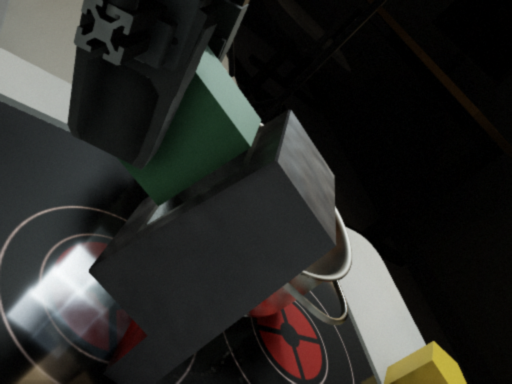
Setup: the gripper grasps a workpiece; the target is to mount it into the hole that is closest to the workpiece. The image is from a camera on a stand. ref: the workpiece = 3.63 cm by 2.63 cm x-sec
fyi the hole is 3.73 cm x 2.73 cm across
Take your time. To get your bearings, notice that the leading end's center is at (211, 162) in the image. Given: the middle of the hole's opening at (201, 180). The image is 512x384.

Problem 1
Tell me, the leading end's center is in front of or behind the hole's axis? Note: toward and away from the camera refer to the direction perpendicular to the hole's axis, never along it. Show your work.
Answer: Leading end at (211, 162), hole at (201, 180)
Gap along the axis ≈ 3.2 mm
Pushed straight in, it lands at (217, 169)
Its miss has a component of 1.6 px toward the viewer
Scale that way ≈ 0.63 px/mm
Offset = 1.6 / 0.63 = 2.5 mm
Answer: in front
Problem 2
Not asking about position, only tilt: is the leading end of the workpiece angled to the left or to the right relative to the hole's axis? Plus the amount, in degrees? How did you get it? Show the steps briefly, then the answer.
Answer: Leading end at (211, 162)
10 mm back along its center line: (192, 137)
If it were straight, that would be at (193, 137)
The difference has a component of 0.5 px to the left
At about 3.15 px/mm, that's 0.5 / 3.15 = 0.2 mm
Its rear end leans asin(0.2 / 10) = 1° that way, so its leading end points to the right
Answer: 1° right
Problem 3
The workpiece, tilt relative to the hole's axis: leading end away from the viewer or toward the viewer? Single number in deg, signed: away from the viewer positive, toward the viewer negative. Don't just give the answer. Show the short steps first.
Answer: If it were straight, the workpiece would be seen about 79° from end-on
It's seen about 79° from end-on
Its rear end leans 79 - 79 = 0°
Answer: 0
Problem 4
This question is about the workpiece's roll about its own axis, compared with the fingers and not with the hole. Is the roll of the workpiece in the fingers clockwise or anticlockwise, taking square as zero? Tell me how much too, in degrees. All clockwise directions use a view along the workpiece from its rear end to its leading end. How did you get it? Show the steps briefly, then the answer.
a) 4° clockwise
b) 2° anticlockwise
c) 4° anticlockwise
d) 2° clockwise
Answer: Across its leading end, its midline runs from (170, 189) to (257, 132)
Square in the fingers, that would run from (170, 188) to (256, 133)
So it's rolled about 2° anticlockwise
Answer: b
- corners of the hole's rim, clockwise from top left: (171, 188), (253, 138), (239, 169), (145, 225)
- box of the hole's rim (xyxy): [145, 138, 253, 225]
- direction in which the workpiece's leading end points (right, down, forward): [0.58, 0.76, 0.29]
